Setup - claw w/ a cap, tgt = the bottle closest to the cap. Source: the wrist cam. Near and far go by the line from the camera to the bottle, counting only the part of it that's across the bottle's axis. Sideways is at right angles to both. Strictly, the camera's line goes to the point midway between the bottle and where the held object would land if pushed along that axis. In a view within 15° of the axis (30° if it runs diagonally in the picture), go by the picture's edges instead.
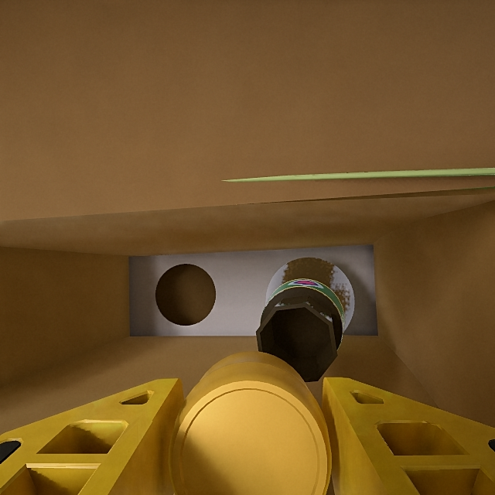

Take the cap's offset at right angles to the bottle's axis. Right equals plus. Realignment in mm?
4 mm

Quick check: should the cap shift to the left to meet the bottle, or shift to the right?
It should shift to the right.

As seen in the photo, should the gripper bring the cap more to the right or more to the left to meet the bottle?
It should bring it more to the right.

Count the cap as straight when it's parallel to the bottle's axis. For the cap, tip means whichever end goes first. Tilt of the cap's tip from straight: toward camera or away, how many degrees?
Away, 10°

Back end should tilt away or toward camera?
away

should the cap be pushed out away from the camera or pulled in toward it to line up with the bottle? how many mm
pulled in toward the camera, 17 mm

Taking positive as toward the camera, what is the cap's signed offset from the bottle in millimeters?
-17 mm

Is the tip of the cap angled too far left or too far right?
Too far left

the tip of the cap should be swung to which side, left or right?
right
